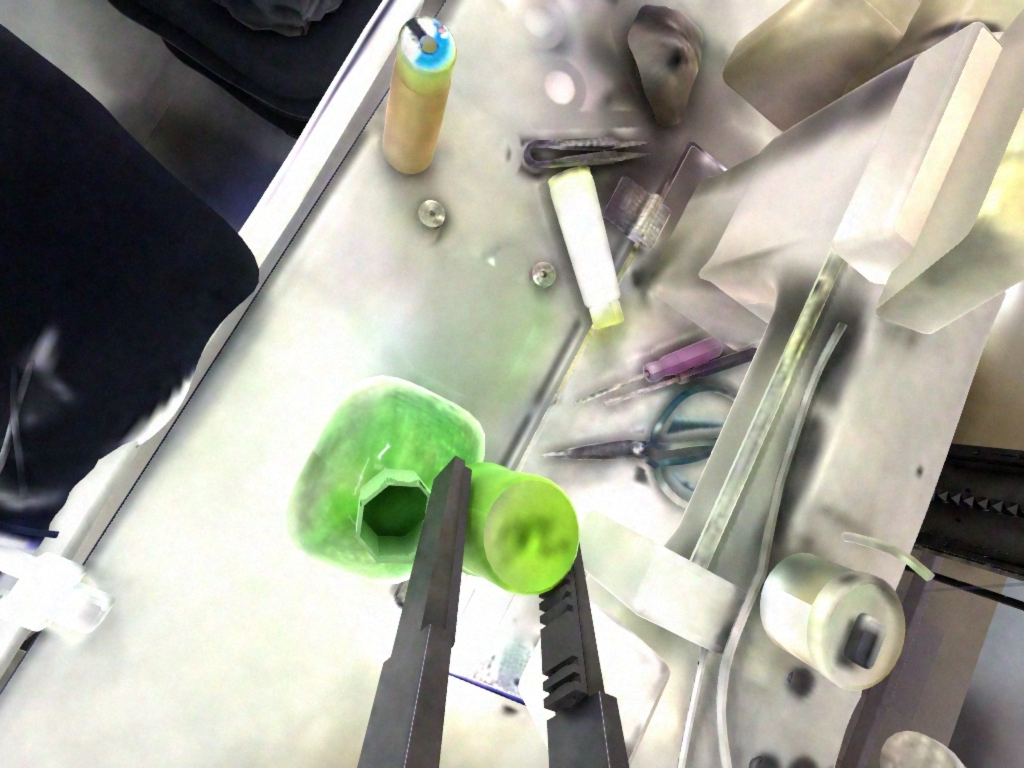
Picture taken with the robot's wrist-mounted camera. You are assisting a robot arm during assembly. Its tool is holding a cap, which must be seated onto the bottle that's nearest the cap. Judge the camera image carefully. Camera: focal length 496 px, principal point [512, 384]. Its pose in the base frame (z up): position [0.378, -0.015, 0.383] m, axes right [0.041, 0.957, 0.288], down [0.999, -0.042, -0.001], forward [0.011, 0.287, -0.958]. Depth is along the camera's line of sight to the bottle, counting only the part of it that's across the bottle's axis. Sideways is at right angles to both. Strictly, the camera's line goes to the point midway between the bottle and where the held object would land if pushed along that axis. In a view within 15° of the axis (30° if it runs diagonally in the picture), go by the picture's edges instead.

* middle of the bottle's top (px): [399, 522]
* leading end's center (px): [483, 517]
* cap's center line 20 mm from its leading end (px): [509, 522]
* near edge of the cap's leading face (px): [455, 470]
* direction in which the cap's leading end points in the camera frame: [-0.46, 0.16, 0.87]
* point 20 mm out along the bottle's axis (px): [404, 539]
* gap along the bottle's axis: 16 mm
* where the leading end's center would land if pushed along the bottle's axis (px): [472, 506]
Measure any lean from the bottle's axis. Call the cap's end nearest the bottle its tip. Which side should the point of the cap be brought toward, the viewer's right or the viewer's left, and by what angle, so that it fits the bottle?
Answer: The viewer's right, 14°
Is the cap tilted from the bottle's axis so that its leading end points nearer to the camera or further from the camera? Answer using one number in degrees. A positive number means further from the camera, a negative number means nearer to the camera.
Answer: +3
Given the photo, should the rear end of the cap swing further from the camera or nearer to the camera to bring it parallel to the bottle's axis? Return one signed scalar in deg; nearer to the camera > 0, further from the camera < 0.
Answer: -3
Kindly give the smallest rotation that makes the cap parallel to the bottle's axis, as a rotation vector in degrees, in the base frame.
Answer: [11, 9, 0]
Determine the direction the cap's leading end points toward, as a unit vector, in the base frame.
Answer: [0.15, -0.20, -0.97]
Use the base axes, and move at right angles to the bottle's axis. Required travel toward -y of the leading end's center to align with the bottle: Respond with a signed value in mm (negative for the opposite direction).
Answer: +27
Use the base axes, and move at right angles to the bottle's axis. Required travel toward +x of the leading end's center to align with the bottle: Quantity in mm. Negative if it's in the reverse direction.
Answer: +3
